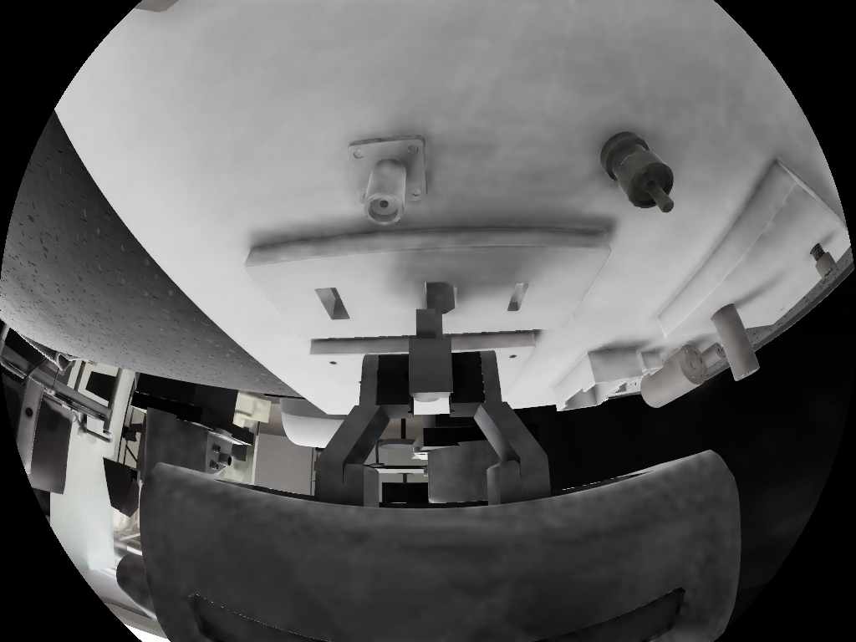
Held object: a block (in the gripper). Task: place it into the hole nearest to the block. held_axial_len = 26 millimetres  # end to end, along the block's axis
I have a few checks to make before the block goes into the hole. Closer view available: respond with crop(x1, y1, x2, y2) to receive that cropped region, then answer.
crop(340, 260, 530, 450)
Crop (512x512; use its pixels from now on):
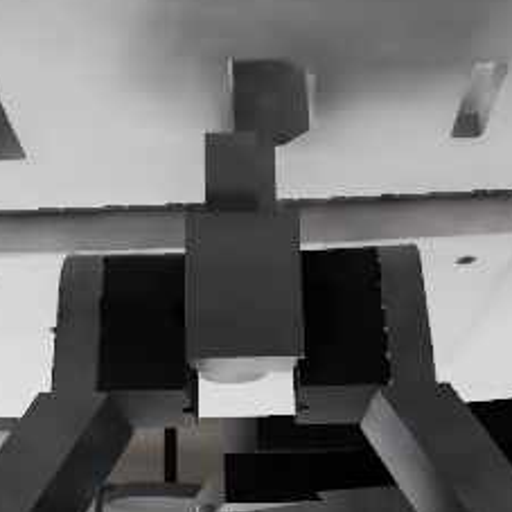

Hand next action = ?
Tilt the block's tail end 12 degrees nearer to the camera, pivoting on its leading end. Shift the block 4 mm to the right and 3 mm nearer to the camera. Then guide it straight in.

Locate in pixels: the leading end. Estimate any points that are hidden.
(239, 156)

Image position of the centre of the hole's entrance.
(271, 107)

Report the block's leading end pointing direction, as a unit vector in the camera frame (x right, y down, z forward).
[-0.02, -0.94, 0.33]

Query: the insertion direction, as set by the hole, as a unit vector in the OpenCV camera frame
[-0.03, -0.86, 0.52]

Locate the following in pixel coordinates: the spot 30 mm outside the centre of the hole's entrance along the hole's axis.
(284, 337)

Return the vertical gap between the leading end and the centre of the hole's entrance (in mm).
5

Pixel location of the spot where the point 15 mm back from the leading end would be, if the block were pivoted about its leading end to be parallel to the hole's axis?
(243, 267)

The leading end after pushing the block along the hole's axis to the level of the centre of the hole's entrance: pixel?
(238, 122)
